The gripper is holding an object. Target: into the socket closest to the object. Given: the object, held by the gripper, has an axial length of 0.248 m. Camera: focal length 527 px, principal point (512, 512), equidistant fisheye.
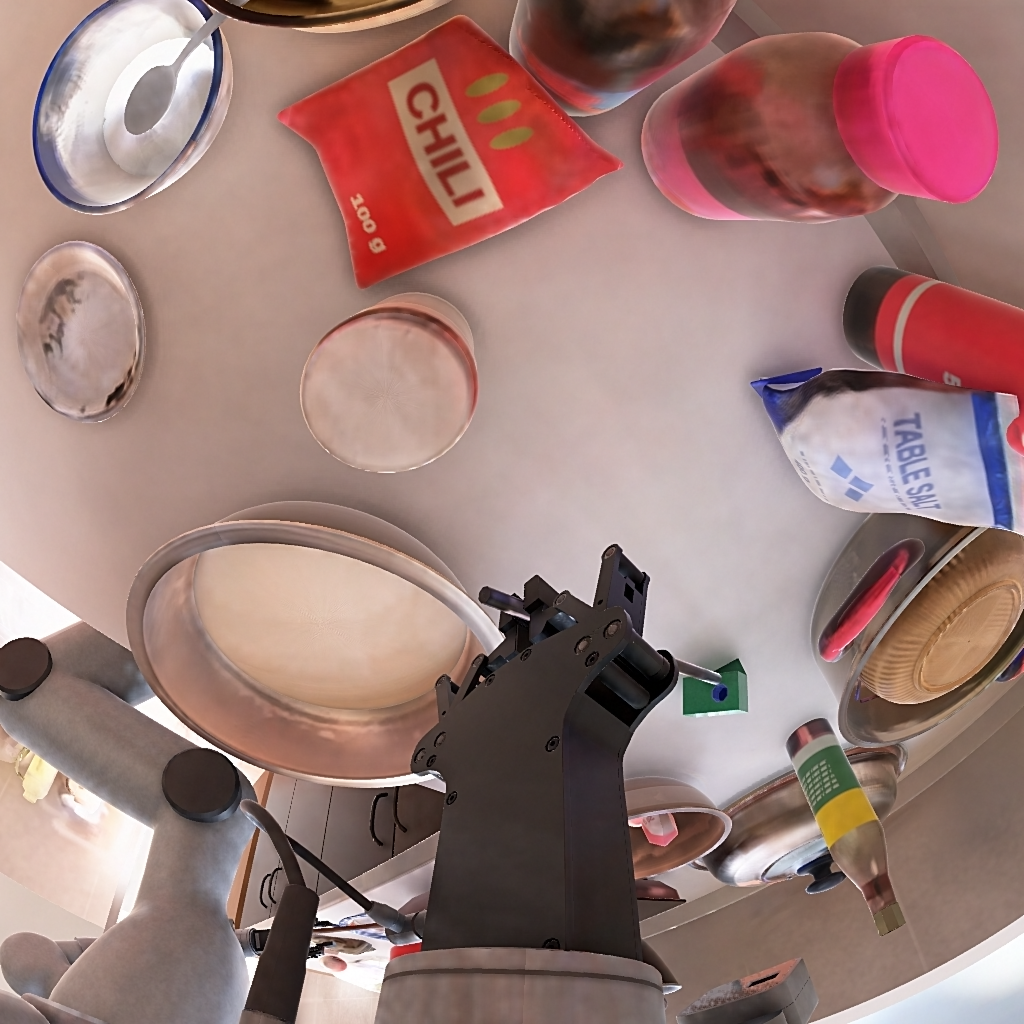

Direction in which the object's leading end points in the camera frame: [0.64, 0.37, 0.67]
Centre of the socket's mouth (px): (719, 692)
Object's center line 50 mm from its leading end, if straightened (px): (693, 668)

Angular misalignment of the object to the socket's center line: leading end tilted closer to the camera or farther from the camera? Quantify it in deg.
0°

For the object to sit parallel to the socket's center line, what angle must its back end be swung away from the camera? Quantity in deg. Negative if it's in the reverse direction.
0

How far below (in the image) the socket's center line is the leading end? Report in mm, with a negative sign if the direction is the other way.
-9

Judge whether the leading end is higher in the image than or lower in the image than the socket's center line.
Higher
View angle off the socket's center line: 19°
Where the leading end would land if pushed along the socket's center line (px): (723, 681)
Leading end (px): (717, 679)

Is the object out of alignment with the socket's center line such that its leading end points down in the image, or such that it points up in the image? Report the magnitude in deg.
Up, 2°
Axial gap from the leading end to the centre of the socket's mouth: 15 mm
